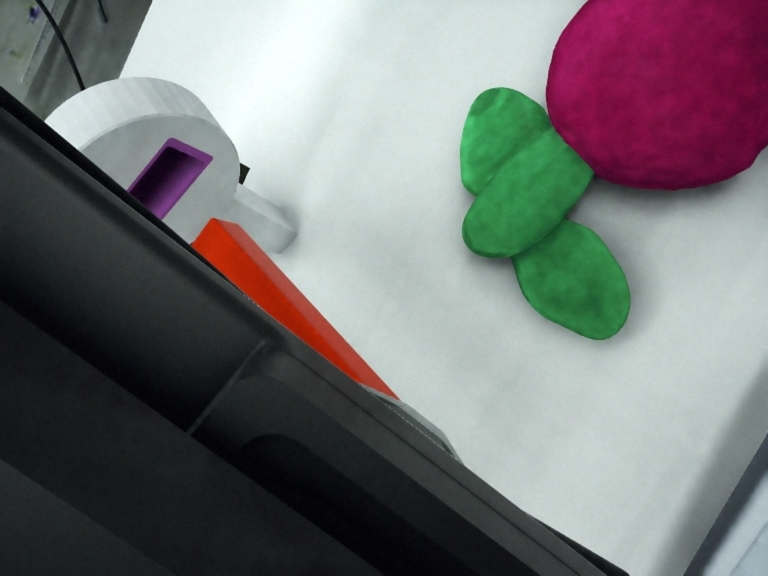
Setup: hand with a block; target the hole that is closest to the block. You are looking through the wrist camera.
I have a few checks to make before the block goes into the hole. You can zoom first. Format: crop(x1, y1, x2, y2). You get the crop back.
crop(10, 60, 260, 310)
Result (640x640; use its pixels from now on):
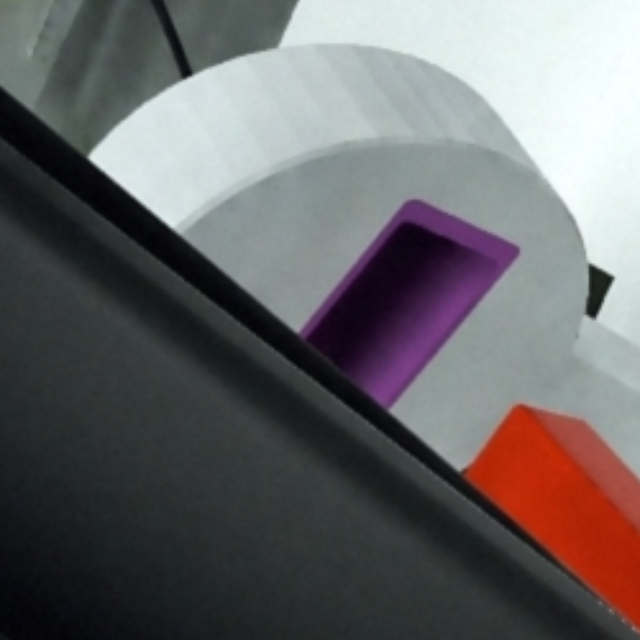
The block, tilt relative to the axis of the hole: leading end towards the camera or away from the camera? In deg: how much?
2° towards
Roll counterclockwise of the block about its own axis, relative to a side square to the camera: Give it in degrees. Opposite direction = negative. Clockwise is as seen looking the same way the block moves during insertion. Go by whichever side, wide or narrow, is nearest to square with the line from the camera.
27
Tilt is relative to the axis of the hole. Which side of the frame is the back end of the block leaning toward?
Right
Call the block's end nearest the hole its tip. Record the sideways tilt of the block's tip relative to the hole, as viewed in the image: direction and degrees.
Left, 7°
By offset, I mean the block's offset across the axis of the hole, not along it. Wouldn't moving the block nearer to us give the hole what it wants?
No
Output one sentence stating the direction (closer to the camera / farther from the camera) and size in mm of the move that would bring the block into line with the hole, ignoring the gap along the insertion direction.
Move it 4 mm farther from the camera.
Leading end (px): x=469, y=518
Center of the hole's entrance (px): x=364, y=349
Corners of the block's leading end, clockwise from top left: x=513, y=397, x=585, y=416, x=429, y=627, x=351, y=621
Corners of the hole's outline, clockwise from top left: x=402, y=217, x=502, y=262, x=330, y=467, x=223, y=438
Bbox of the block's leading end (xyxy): [351, 397, 585, 627]
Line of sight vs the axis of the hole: 47°
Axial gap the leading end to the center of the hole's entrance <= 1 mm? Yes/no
No
